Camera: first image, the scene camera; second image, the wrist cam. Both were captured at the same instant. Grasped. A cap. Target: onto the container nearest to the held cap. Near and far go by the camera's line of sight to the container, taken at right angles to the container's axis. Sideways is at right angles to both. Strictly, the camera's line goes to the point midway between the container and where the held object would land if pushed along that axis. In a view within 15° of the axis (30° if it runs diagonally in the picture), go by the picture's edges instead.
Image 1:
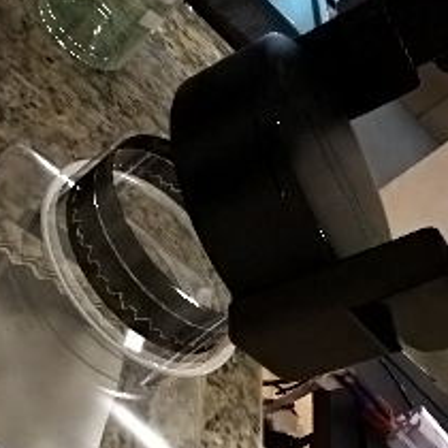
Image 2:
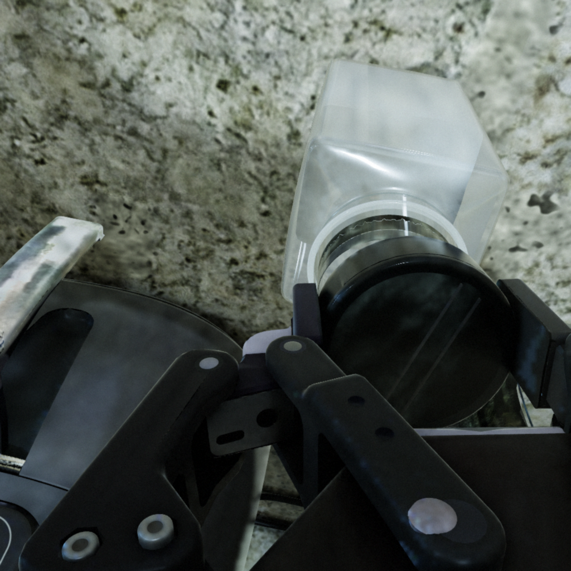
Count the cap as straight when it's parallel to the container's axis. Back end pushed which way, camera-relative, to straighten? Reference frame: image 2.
Away from the camera.
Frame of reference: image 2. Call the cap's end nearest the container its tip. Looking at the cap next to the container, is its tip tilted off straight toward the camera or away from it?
Its tip is tilted off away from the camera.
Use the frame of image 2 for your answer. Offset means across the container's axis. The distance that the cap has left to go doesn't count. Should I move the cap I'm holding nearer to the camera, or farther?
I should move it farther.
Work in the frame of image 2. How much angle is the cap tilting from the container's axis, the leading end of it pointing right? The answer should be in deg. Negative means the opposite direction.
-8
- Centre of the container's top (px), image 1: (199,222)
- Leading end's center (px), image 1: (250,205)
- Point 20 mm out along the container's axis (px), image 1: (268,166)
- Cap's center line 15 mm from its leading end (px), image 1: (318,176)
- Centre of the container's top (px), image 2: (387,300)
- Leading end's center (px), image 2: (403,321)
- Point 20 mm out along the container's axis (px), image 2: (389,340)
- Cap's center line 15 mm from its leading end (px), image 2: (413,344)
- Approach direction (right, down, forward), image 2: [0.13, -0.56, 0.82]
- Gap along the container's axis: 12.7 mm
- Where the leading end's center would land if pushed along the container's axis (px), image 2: (401,296)
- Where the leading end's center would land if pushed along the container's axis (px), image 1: (206,240)
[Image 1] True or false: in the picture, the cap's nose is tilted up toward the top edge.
True
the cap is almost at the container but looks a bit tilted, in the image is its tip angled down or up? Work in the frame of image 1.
its tip is angled up.
